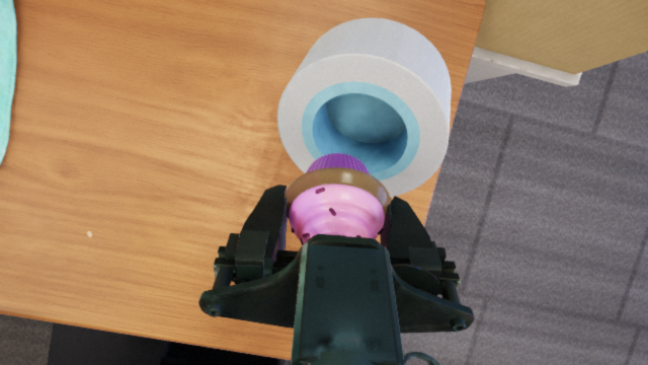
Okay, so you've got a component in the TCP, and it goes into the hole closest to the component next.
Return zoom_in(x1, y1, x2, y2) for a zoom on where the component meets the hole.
zoom_in(250, 10, 480, 240)
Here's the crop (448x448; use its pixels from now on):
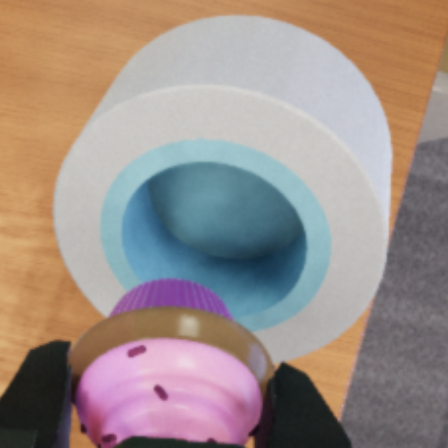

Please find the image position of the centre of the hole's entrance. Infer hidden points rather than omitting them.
[211, 246]

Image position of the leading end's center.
[171, 317]

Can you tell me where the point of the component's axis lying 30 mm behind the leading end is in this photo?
[168, 404]

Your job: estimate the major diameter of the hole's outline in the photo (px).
188 px

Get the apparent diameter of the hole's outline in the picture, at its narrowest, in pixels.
152 px

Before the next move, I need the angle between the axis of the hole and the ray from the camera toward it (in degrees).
37°

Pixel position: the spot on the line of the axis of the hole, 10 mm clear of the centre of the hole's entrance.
[204, 267]

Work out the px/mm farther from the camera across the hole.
2.9

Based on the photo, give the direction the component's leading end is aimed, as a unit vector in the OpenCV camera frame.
[0.04, -0.72, 0.70]

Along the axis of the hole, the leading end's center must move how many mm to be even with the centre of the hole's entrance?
23 mm

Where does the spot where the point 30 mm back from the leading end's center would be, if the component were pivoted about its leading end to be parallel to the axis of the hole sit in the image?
[143, 397]

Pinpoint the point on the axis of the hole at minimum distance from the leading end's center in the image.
[195, 297]

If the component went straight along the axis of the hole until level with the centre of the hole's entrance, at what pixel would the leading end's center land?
[188, 266]

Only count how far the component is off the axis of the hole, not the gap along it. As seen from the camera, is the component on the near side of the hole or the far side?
far

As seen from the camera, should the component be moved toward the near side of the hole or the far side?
near

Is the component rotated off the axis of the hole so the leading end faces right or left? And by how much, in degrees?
left, 12°

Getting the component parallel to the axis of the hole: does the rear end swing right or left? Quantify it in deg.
left, 12°

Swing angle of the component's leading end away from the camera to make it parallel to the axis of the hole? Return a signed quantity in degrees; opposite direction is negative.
1

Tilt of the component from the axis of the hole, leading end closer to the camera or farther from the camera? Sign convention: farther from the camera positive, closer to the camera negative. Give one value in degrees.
-1

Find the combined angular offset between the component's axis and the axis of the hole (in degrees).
12°
